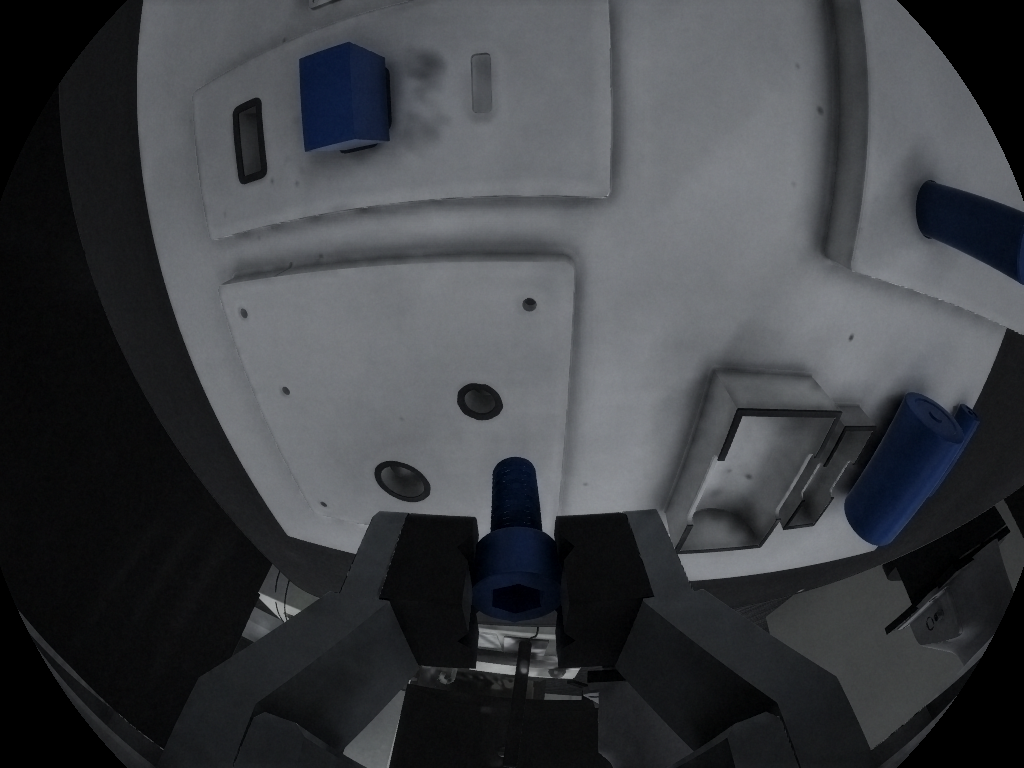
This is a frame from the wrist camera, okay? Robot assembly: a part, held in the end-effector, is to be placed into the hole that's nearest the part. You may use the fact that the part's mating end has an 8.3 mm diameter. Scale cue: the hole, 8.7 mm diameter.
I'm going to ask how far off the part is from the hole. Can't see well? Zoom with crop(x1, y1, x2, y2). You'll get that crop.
crop(390, 330, 770, 710)
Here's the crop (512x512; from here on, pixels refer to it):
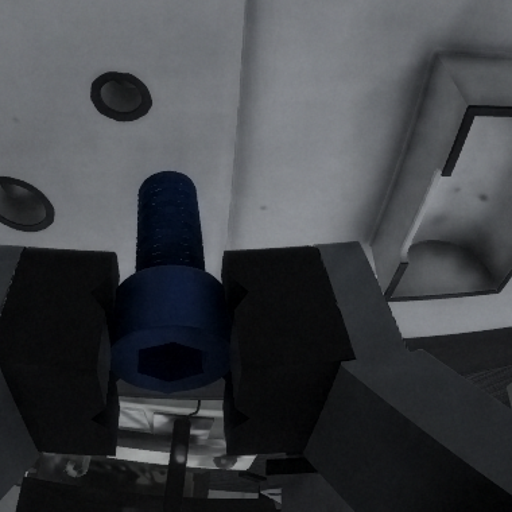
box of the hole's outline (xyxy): [99, 79, 141, 114]
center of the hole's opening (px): (120, 97)
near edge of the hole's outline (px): (124, 80)

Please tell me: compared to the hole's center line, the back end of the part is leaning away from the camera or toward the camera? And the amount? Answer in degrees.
toward, 10.4°

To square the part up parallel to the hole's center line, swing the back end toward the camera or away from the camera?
away
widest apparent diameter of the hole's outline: 43 px
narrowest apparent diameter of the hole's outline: 34 px
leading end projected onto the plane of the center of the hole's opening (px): (186, 66)

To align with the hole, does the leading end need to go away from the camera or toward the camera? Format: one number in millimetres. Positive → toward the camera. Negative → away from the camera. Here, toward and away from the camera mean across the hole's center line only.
-11.2

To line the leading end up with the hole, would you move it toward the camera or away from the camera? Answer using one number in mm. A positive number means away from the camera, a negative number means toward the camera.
11.2
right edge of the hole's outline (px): (141, 102)
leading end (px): (167, 191)
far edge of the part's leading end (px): (161, 213)
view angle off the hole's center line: 37.6°
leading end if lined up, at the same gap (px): (81, 220)
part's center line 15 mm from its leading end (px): (168, 267)
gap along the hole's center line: 33.4 mm
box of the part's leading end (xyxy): [138, 168, 196, 213]
